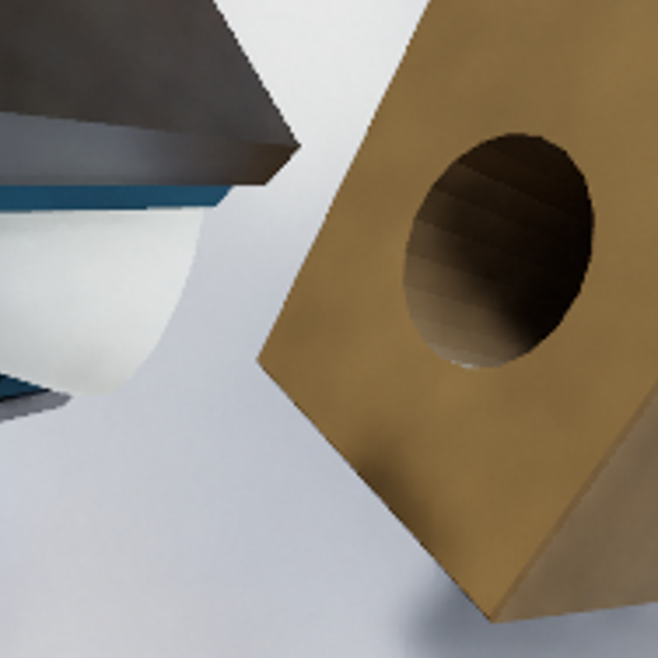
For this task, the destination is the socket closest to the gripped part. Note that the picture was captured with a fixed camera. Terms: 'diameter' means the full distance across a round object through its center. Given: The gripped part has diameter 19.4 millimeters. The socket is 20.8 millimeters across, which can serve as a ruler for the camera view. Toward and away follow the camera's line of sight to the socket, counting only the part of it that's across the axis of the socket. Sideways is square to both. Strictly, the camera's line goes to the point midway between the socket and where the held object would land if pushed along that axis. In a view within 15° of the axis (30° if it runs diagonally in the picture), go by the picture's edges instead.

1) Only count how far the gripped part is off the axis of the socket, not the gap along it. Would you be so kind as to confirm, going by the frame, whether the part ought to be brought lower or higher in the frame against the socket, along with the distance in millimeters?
Higher, 8.7 mm
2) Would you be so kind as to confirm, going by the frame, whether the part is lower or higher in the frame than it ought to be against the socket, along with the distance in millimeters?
Lower, 8.7 mm
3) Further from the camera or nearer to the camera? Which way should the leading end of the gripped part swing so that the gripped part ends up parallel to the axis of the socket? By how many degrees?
further, 8.1 deg
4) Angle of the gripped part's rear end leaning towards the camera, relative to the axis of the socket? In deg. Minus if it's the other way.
-8.1
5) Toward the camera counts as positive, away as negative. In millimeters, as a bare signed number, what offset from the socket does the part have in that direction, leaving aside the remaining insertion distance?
-3.2
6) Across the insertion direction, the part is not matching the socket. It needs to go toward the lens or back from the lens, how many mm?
Toward the lens, 3.2 mm.
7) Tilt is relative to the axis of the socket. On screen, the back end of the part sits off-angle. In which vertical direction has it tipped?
Up
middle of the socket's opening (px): x=490, y=252
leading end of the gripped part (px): x=128, y=264
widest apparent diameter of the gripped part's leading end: 282 px
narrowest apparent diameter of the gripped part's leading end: 109 px
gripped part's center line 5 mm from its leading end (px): x=59, y=235
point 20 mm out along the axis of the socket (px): x=329, y=194
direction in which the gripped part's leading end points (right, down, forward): [0.74, 0.22, 0.63]
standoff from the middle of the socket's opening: 33.1 mm
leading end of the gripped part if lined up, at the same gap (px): x=181, y=140
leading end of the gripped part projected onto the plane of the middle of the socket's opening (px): x=435, y=336
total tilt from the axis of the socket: 11.7 deg
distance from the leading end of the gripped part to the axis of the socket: 9.3 mm
